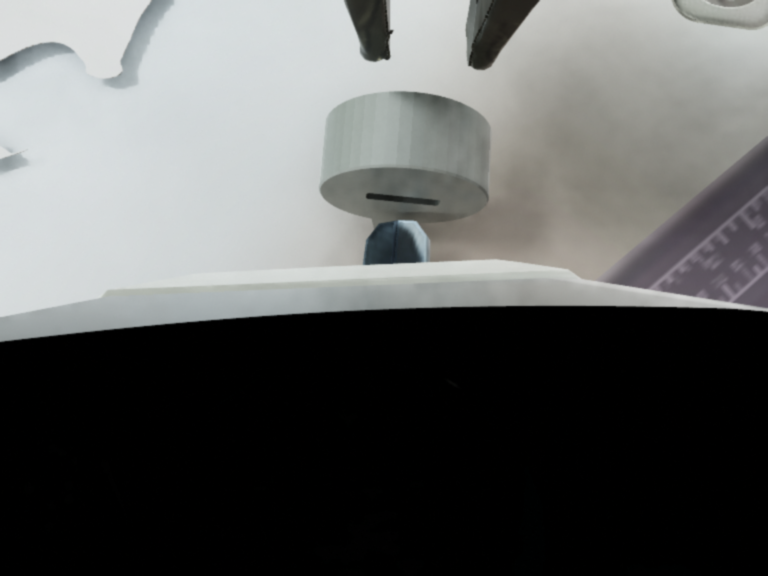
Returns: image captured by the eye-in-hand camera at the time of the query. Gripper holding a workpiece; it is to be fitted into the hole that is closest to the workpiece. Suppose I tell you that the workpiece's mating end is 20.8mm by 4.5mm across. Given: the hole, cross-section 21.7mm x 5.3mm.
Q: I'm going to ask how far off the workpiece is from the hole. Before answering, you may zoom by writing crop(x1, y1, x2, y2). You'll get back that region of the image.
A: crop(300, 150, 460, 310)
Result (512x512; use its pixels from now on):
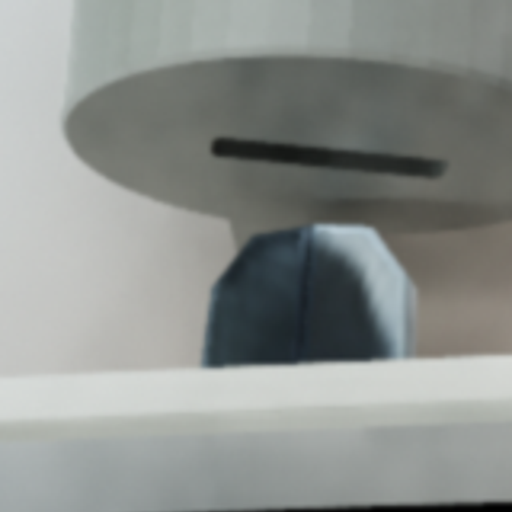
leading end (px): (316, 231)
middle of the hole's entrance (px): (329, 158)
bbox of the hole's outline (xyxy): [210, 136, 451, 179]
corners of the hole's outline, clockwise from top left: (213, 136), (451, 161), (440, 179), (210, 155)
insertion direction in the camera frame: [0.07, -0.98, 0.16]
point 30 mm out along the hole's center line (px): (306, 481)
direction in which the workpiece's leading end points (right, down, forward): [0.07, -0.95, 0.29]
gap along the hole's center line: 3.4 mm
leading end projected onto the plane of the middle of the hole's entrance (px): (319, 198)
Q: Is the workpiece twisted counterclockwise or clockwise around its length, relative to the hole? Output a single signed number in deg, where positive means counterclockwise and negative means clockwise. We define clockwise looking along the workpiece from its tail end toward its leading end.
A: 25
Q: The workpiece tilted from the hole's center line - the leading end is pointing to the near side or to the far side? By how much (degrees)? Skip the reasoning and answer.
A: far side, 8°
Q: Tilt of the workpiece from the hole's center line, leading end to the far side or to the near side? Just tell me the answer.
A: far side
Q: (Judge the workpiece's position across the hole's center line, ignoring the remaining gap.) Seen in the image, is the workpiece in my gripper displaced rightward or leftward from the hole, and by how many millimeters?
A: Leftward, 0.7 mm
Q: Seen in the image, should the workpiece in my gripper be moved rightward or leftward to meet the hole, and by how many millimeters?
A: Rightward, 0.7 mm
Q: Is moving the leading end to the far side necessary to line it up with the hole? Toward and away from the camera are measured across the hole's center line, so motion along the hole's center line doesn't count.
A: no
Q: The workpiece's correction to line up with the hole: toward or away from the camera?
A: Toward
